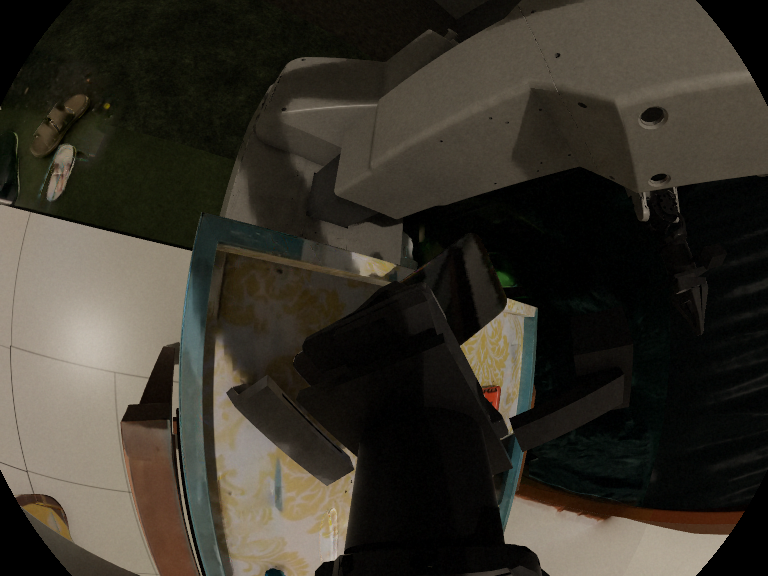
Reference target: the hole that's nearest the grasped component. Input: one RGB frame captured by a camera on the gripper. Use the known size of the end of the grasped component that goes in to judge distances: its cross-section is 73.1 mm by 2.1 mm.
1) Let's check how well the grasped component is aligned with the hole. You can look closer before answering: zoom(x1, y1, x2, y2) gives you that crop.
zoom(170, 210, 530, 570)
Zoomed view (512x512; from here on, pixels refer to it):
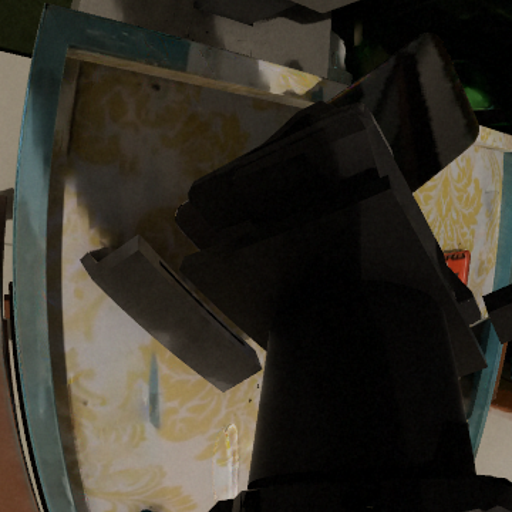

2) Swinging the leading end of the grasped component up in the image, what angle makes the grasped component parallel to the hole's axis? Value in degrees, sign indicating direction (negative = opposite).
-0.7

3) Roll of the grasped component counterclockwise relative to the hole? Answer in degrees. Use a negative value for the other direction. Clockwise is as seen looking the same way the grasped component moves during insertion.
0.0

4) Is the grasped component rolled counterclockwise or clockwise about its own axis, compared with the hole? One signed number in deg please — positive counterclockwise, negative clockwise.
0.0

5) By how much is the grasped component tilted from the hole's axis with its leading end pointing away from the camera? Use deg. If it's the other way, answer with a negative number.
4.1

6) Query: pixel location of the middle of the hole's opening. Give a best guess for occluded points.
[205, 308]

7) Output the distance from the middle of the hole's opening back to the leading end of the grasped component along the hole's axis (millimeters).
18.0 mm

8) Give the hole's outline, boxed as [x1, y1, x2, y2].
[159, 260, 246, 348]

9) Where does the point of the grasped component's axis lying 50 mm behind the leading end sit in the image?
[291, 210]

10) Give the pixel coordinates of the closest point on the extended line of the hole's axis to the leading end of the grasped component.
[232, 290]

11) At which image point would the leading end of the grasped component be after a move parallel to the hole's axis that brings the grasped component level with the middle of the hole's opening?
[184, 282]

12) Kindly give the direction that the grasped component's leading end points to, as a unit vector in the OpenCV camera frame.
[-0.81, 0.57, -0.10]

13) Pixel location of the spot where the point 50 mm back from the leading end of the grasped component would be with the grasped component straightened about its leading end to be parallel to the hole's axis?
[290, 209]

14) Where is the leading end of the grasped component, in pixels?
[212, 264]
